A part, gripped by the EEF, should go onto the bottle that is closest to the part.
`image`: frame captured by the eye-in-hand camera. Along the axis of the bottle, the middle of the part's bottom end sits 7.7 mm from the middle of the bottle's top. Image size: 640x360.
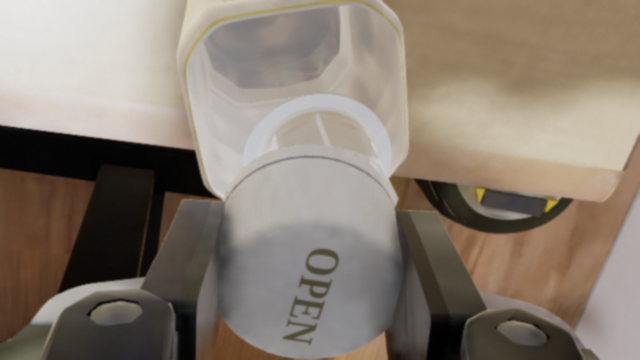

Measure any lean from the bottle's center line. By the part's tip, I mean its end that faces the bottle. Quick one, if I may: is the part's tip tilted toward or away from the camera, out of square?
Toward

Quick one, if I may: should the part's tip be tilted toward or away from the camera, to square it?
Away

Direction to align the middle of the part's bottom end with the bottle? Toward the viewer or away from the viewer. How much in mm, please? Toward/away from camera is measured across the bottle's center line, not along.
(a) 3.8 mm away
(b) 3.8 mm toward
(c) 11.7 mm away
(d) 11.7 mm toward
a

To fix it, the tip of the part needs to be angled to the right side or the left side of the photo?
It needs to be angled to the left side.

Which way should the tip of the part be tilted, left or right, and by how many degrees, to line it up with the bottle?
Left, 8 degrees

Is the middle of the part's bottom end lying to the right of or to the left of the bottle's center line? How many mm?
left, 4.9 mm

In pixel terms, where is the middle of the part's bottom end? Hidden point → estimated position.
[308, 217]

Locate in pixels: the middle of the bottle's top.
[332, 206]

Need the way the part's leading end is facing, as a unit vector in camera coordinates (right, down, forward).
[-0.02, -0.55, 0.84]

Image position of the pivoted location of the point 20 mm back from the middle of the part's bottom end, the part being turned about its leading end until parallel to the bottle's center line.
[325, 282]

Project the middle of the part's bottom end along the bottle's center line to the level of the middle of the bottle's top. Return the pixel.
[303, 197]

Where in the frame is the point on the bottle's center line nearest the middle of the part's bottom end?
[339, 227]
